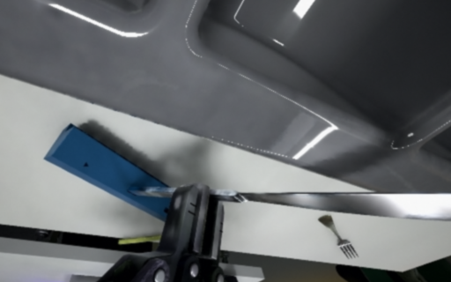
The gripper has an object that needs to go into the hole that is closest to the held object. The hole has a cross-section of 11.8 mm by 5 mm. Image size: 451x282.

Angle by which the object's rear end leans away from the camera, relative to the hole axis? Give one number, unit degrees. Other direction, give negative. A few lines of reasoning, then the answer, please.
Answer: If it were straight, the object would be seen about 30° from end-on
It's seen about 31° from end-on
Its rear end leans 31 - 30 = 1° further from the camera, so its leading end points nearer to the camera
=> 1
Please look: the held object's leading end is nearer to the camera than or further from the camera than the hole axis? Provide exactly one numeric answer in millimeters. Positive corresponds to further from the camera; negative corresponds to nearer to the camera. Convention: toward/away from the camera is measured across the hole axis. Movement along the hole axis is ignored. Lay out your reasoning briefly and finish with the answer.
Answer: Leading end at (131, 190), hole at (132, 191)
Gap along the axis ≈ 1.7 mm
Pushed straight in, it lands at (130, 190)
Its miss has a component of 1.6 px nearer to the camera
Scale that way ≈ 0.92 px/mm
Offset = 1.6 / 0.92 = 1.7 mm
=> -1.7
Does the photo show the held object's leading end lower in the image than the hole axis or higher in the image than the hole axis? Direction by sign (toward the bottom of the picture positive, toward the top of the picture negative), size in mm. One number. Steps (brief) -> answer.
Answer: Leading end at (131, 190), hole at (132, 191)
Gap along the axis ≈ 1.7 mm
Pushed straight in, it lands at (130, 190)
Its miss has a component of 0.2 px toward the top of the picture
Scale that way ≈ 1.1 px/mm
Offset = 0.2 / 1.1 = 0.2 mm
=> -0.2
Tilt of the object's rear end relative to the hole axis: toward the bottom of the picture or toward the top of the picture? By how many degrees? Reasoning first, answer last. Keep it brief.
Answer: Leading end at (131, 190)
50 mm back along its center line: (165, 192)
If it were straight, that would be at (165, 193)
The difference has a component of 1.0 px toward the top of the picture
At about 1.35 px/mm, that's 1.0 / 1.35 = 0.7 mm
Its rear end leans asin(0.7 / 50) = 1° that way, so its leading end points toward the bottom of the picture
=> up, 1°
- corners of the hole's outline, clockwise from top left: (128, 185), (138, 191), (136, 196), (126, 190)
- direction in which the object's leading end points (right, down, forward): [-0.70, 0.20, 0.68]
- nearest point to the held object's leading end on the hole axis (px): (133, 191)
